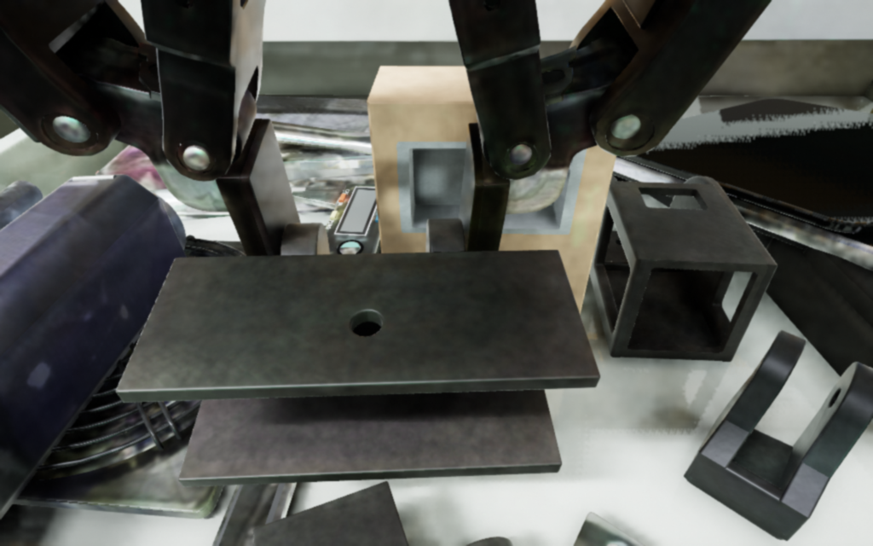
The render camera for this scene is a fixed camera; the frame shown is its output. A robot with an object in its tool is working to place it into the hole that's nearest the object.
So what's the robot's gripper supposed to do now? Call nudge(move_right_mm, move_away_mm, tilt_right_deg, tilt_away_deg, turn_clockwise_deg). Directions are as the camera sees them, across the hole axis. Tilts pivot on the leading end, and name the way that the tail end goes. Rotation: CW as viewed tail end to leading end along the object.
nudge(28.8, -5.5, -5, -4, -1)

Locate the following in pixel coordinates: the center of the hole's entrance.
(488, 190)

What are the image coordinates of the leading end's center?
(377, 236)

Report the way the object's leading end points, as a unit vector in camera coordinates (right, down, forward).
[-0.05, -0.68, 0.73]

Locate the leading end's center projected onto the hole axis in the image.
(491, 226)
